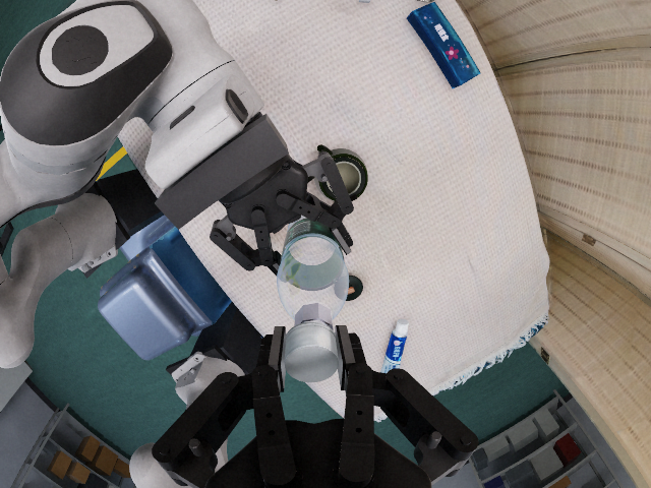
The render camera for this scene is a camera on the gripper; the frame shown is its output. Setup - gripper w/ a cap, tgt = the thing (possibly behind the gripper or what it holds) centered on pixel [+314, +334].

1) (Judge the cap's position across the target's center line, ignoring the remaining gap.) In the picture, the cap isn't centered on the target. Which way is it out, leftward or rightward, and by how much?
Leftward, 2.6 mm
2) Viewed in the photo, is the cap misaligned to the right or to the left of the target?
Left
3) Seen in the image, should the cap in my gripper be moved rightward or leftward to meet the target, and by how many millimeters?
Rightward, 2.6 mm
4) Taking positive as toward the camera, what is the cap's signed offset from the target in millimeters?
-1.5 mm
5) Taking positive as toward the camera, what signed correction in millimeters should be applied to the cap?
+1.5 mm
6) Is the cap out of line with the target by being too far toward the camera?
No
